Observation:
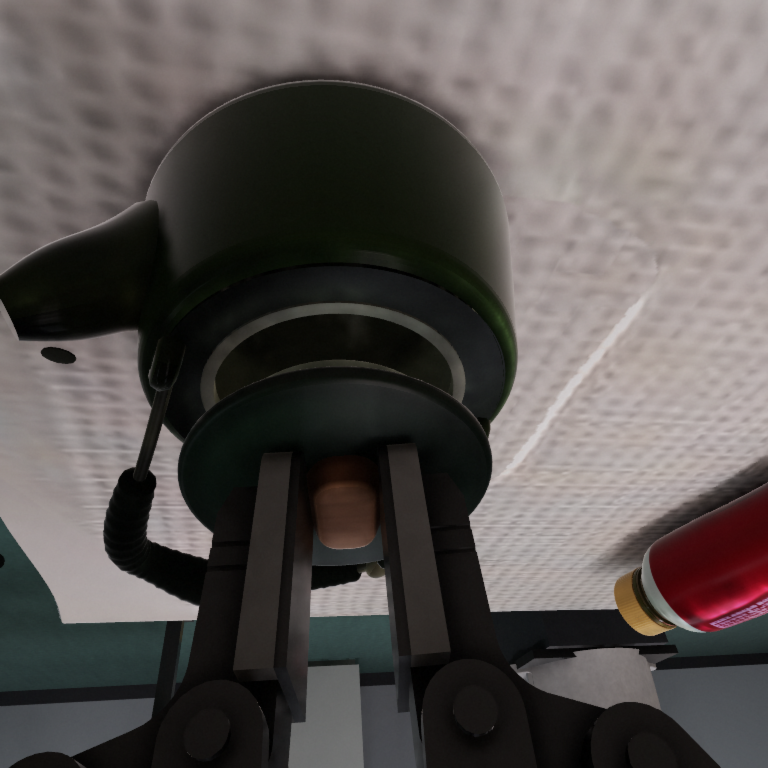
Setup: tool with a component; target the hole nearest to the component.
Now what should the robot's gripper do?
Swing the component's back end 7° away from the camera, pivoting on its leading end. Then push it straight in.
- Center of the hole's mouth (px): (336, 401)
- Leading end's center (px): (338, 439)
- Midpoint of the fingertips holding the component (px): (344, 510)
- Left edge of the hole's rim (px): (214, 405)
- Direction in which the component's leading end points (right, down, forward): [-0.08, -0.69, 0.72]
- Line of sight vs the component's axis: 49°
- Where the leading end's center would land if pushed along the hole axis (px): (336, 400)
